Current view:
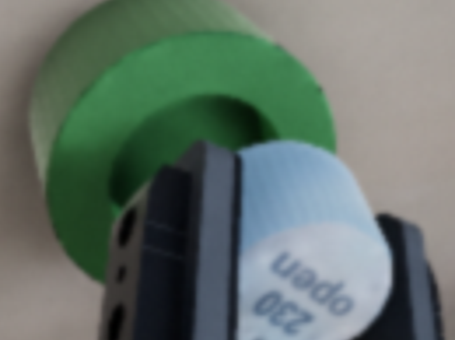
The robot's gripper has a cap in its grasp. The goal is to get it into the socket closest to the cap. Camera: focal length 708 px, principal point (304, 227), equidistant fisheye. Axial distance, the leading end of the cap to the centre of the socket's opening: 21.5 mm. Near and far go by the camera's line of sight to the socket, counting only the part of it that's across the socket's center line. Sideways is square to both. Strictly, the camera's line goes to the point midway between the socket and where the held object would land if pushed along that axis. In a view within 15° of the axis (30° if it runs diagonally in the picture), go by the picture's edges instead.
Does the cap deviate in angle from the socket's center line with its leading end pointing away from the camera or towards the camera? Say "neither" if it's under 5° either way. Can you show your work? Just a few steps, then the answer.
Leading end at (270, 216)
20 mm back along its center line: (299, 290)
If it were straight, that would be at (316, 279)
The difference has a component of 0.1 px away from the camera
At about 4.23 px/mm, that's 0.1 / 4.23 = 0.0 mm
Its back end leans asin(0.0 / 20) = 0° that way
Answer: neither
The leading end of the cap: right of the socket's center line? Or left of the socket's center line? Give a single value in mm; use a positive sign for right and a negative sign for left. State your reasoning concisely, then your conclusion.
Leading end at (270, 216), socket at (199, 179)
Gap along the axis ≈ 21.5 mm
Pushed straight in, it lands at (232, 164)
Its miss has a component of 35.7 px right
Scale that way ≈ 4.79 px/mm
Offset = 35.7 / 4.79 = 7.5 mm
Answer: 7.5
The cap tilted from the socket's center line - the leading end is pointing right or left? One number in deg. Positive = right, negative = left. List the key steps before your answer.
Leading end at (270, 216)
20 mm back along its center line: (299, 290)
If it were straight, that would be at (316, 279)
The difference has a component of 20.6 px left
At about 6.06 px/mm, that's 20.6 / 6.06 = 3.4 mm
Its back end leans asin(3.4 / 20) = 10° that way, so its leading end points right
Answer: 10
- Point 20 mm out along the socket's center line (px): (231, 230)
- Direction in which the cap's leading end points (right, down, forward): [-0.27, -0.61, 0.74]
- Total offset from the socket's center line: 7.6 mm
